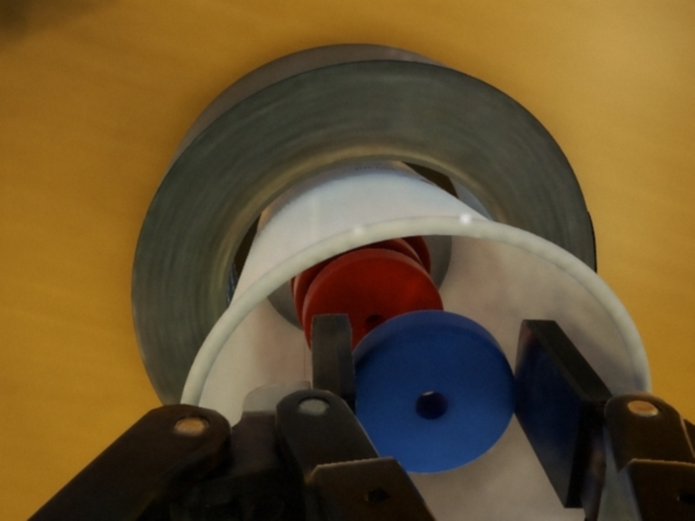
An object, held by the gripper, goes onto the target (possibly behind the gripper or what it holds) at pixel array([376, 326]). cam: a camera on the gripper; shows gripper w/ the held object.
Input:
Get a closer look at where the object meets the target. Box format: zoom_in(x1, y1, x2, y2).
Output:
zoom_in(230, 201, 550, 521)
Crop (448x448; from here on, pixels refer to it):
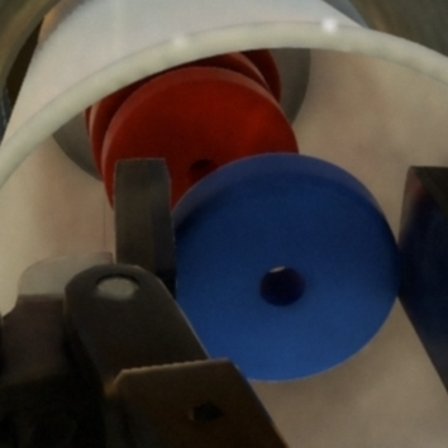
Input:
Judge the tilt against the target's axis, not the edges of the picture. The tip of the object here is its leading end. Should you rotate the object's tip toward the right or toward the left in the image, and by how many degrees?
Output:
Toward the left, 4.4°
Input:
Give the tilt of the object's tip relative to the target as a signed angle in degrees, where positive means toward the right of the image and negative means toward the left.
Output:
+4.4°
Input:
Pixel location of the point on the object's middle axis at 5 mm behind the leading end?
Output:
(277, 269)
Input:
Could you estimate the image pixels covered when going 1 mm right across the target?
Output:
5.4
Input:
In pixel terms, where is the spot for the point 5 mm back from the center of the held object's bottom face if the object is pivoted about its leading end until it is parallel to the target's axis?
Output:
(279, 268)
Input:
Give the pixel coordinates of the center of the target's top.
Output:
(204, 175)
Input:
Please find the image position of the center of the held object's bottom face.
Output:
(272, 252)
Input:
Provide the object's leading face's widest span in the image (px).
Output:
232 px
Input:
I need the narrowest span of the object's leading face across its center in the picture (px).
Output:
196 px
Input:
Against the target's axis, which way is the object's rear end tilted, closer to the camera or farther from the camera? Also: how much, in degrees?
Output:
Farther, 0.1 deg
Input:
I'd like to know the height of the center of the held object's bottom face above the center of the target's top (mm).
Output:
31 mm
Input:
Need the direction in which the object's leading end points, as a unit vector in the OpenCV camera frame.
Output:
[-0.05, -0.39, 0.92]
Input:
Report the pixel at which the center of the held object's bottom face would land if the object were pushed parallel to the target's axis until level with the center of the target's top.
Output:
(237, 167)
